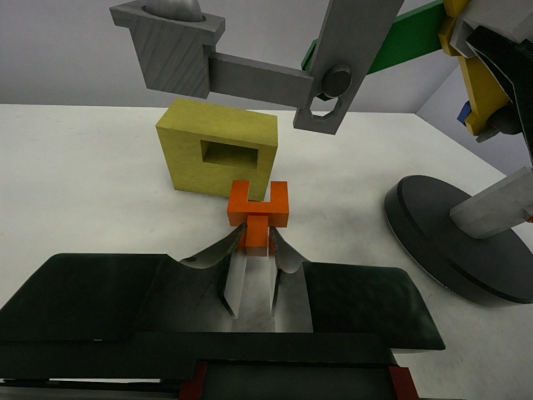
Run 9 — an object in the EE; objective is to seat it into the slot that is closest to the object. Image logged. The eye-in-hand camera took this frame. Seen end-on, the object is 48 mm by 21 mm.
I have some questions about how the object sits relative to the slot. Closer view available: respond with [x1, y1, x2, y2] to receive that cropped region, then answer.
[160, 110, 340, 290]
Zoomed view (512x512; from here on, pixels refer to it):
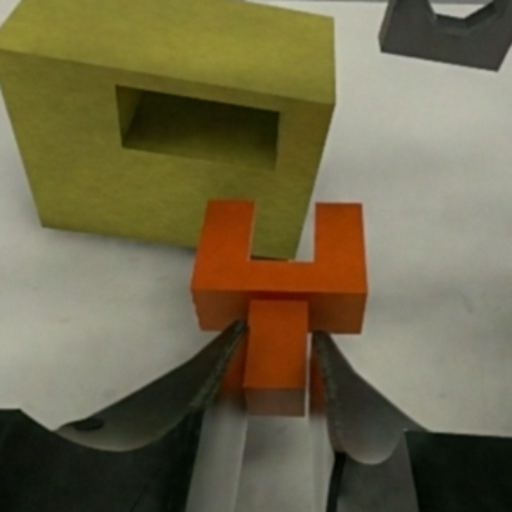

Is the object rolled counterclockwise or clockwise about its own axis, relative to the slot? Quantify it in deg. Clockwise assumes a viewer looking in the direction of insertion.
9.8° counterclockwise

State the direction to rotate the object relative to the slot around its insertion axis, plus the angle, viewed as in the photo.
clockwise, 9.8°

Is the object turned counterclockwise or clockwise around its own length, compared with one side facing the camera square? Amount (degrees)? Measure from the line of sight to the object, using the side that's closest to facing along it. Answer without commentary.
3.8° counterclockwise

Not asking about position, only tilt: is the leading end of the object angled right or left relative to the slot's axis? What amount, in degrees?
0.3° right

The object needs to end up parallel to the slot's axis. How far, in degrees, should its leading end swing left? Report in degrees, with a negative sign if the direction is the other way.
+0.3

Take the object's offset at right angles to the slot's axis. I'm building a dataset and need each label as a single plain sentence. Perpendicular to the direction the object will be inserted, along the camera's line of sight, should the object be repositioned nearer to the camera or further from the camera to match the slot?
It should be repositioned nearer to the camera.

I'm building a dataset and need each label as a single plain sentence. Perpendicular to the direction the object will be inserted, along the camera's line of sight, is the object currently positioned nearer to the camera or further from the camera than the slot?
It is positioned further from the camera.

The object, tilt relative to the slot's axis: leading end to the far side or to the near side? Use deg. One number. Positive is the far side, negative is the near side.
+1.2

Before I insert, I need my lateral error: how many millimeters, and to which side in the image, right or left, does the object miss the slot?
31 mm, right

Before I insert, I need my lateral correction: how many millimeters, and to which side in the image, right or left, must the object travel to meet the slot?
31 mm, left
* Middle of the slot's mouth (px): (200, 130)
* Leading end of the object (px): (285, 224)
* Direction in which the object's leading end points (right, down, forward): [0.03, -0.76, 0.65]
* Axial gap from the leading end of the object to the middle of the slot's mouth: 20 mm
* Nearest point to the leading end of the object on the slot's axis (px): (190, 173)
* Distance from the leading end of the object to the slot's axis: 35 mm
